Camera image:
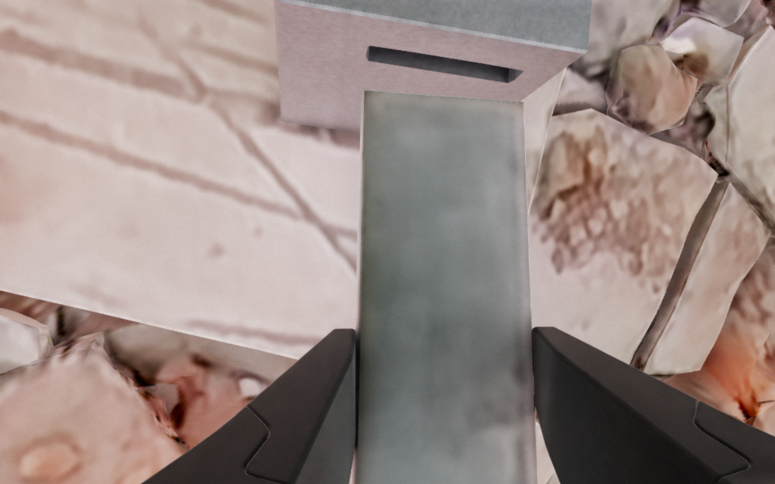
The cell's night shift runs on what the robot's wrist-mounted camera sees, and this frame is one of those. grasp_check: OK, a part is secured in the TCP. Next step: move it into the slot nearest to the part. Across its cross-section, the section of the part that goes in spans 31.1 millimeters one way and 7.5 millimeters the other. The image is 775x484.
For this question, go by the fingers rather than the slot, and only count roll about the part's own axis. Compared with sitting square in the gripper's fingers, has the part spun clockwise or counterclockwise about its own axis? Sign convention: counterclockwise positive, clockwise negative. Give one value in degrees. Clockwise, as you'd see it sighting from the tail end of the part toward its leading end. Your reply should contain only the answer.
-10

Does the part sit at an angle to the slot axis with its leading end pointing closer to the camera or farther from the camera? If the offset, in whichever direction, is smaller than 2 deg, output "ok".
ok

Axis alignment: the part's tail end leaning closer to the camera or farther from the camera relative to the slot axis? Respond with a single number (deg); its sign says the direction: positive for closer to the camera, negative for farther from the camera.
+1

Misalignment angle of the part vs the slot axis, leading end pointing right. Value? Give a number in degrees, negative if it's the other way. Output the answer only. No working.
-6

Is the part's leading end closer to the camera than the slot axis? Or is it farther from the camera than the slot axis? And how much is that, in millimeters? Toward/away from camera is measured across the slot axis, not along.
6.9 mm closer

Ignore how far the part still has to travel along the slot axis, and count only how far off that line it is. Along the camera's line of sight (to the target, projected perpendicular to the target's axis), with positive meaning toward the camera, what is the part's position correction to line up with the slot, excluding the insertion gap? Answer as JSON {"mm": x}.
{"mm": -6.9}

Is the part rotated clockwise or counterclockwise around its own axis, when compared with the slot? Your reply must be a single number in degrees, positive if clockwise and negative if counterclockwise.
+2

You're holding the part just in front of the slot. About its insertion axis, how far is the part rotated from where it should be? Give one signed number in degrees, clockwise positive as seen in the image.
+2°

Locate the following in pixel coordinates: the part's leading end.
[441, 99]

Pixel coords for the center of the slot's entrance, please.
[443, 65]

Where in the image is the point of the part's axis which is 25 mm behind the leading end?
[442, 231]

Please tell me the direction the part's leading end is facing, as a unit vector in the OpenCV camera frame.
[0.00, -1.00, 0.08]

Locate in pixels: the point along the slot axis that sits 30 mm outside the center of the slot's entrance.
[429, 212]

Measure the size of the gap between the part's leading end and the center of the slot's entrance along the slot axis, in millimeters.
9.3

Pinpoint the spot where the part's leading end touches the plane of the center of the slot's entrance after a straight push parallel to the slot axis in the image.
[446, 51]
